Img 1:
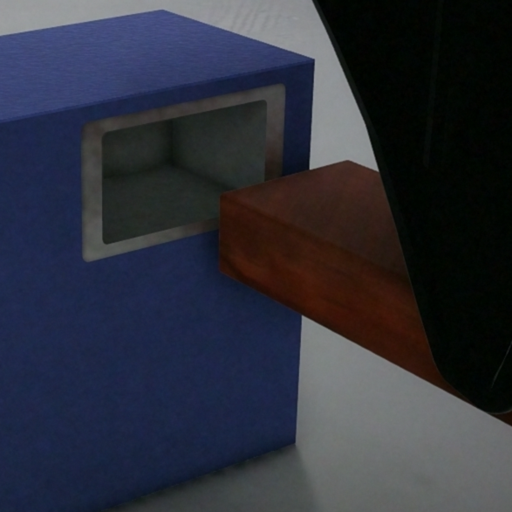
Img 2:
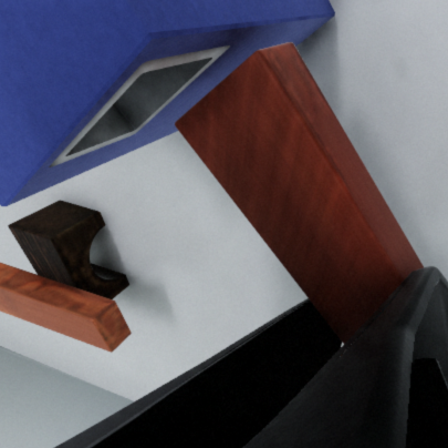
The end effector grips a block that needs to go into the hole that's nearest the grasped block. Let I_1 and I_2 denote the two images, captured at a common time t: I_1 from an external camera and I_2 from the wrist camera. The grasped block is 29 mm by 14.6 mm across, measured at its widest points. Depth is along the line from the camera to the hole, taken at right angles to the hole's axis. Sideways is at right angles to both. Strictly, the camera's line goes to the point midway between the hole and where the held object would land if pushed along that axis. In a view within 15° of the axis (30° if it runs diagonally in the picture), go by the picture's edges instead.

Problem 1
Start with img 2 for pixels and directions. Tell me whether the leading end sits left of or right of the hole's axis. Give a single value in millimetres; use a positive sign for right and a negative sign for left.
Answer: 19.0
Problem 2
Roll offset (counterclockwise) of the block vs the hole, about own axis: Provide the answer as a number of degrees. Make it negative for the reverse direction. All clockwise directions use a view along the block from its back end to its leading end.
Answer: 1
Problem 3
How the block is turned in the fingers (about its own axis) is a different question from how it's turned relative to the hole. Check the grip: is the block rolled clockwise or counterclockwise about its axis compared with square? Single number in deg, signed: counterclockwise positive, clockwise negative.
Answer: 1
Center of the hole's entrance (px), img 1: (186, 170)
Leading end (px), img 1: (283, 214)
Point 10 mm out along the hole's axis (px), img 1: (221, 187)
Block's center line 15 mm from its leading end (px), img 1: (341, 240)
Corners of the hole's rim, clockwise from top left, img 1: (101, 132), (267, 98), (263, 205), (102, 245)
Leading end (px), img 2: (230, 83)
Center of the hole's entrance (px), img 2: (138, 107)
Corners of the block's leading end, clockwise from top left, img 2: (171, 124), (256, 48), (293, 39), (212, 107)
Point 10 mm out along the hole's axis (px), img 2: (170, 149)
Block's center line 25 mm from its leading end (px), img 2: (296, 180)
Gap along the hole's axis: 5.7 mm
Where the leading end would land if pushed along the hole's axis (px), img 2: (213, 57)
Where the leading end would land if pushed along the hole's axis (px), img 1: (262, 204)
